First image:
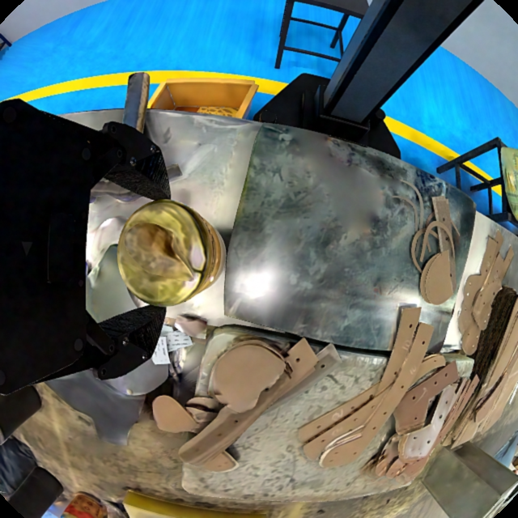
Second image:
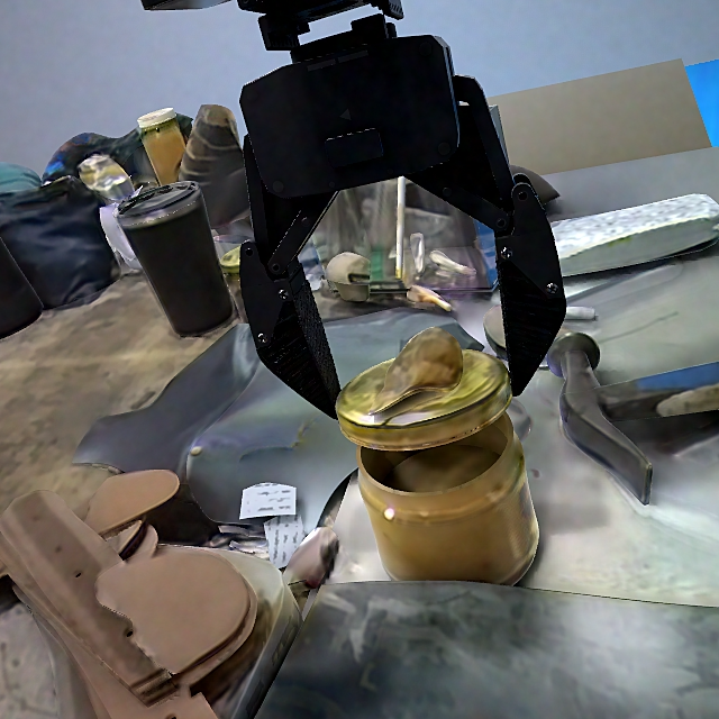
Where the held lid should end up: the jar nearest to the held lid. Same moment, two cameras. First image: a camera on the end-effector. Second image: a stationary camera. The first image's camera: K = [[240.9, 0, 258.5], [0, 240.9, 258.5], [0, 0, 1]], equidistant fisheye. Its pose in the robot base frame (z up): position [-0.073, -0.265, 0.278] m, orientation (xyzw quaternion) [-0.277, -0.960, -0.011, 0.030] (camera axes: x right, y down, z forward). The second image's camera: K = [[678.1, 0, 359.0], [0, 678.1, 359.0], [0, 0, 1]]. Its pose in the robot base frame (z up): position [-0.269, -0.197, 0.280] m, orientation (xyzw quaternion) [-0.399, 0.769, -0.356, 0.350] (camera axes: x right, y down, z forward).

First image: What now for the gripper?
Swing the held lid's back end 9° closer to the camera, pivoting on its leading end. Then guide it straight on.
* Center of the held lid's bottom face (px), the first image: (164, 253)
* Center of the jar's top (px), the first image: (172, 253)
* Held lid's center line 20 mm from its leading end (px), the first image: (151, 252)
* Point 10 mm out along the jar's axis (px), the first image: (168, 253)
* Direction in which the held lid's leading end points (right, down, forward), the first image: [0.09, 0.00, 1.00]
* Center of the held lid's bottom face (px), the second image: (424, 403)
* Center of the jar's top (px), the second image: (432, 438)
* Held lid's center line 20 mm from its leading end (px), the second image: (415, 366)
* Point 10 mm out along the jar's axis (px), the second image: (428, 422)
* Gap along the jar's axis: 21.3 mm
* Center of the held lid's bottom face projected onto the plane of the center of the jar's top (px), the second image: (432, 437)
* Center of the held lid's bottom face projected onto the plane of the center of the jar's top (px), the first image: (171, 253)
